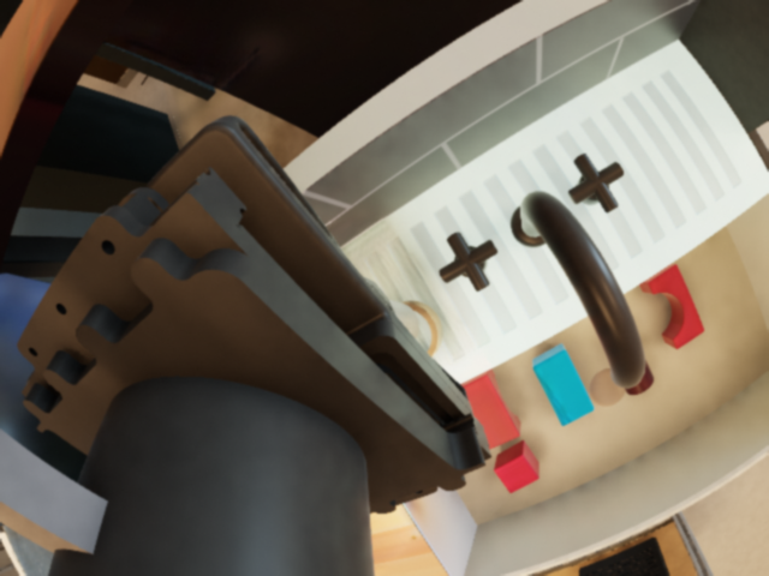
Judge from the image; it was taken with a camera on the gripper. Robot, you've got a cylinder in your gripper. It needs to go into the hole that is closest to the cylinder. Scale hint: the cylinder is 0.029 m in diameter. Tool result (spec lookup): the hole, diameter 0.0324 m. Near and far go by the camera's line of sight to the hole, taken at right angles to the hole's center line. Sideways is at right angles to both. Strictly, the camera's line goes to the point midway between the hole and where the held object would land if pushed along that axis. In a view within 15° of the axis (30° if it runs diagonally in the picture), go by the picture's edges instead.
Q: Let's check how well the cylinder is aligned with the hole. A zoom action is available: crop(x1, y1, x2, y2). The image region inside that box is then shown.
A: crop(350, 250, 490, 390)
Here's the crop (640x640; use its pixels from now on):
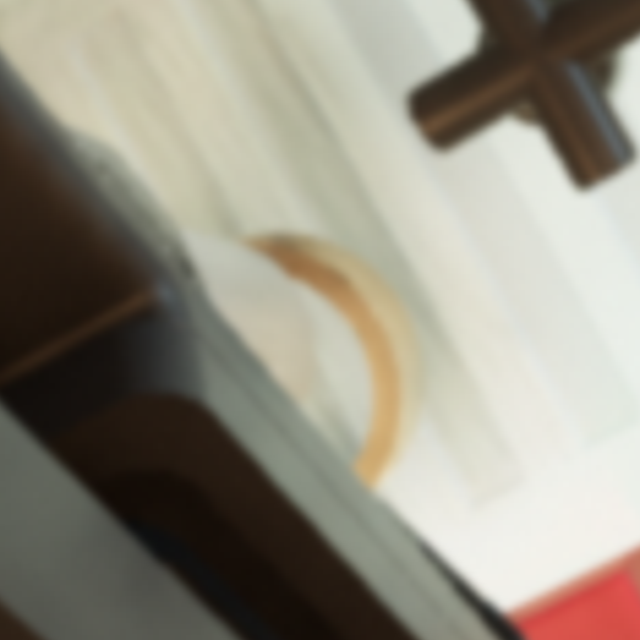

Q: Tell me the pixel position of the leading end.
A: (207, 352)

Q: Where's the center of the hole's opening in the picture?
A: (252, 394)

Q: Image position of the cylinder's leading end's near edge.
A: (306, 303)

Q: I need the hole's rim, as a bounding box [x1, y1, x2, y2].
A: [136, 270, 373, 514]

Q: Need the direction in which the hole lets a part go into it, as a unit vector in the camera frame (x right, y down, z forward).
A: [0.35, -0.05, 0.94]

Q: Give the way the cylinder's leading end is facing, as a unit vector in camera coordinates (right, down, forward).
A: [0.35, 0.11, 0.93]

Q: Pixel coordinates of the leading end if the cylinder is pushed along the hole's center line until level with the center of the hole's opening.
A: (225, 344)

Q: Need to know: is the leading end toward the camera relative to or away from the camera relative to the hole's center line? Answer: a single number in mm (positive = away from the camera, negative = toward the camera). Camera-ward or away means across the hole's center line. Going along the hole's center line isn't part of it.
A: 0.2
